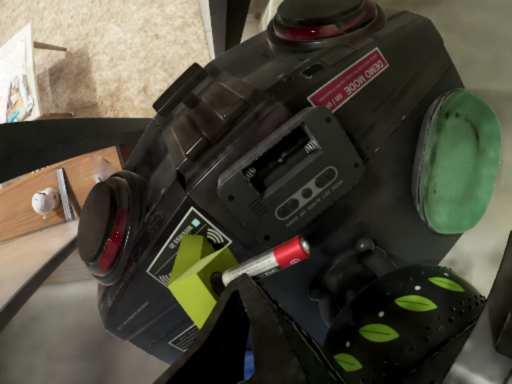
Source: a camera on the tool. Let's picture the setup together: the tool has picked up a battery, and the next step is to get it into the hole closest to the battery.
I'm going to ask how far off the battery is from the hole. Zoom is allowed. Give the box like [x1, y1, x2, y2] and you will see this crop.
[180, 230, 300, 350]
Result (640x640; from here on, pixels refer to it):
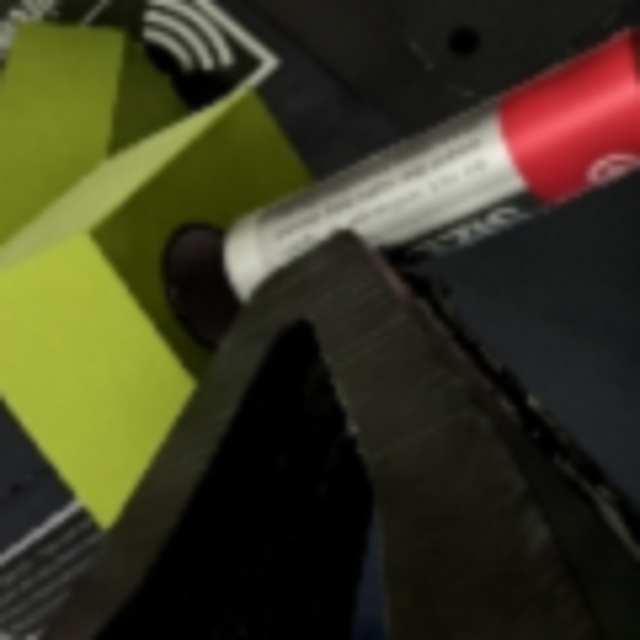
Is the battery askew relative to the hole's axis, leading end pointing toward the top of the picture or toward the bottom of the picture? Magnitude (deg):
0°
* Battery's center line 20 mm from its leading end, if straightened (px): [427, 197]
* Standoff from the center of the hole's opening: 4 mm
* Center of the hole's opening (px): [214, 287]
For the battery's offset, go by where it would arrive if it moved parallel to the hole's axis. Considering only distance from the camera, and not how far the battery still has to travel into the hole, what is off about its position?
It is too far from the camera
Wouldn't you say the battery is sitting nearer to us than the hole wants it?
No
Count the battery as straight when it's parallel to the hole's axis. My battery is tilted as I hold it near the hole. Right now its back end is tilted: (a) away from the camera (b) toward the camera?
a
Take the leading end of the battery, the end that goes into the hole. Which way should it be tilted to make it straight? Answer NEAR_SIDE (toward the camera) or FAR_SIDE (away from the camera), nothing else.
FAR_SIDE
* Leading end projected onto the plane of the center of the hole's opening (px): [233, 280]
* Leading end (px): [259, 269]
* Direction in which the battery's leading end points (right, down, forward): [-0.79, 0.50, 0.36]
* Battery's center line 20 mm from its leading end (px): [430, 194]
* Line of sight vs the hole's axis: 49°
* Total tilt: 2°
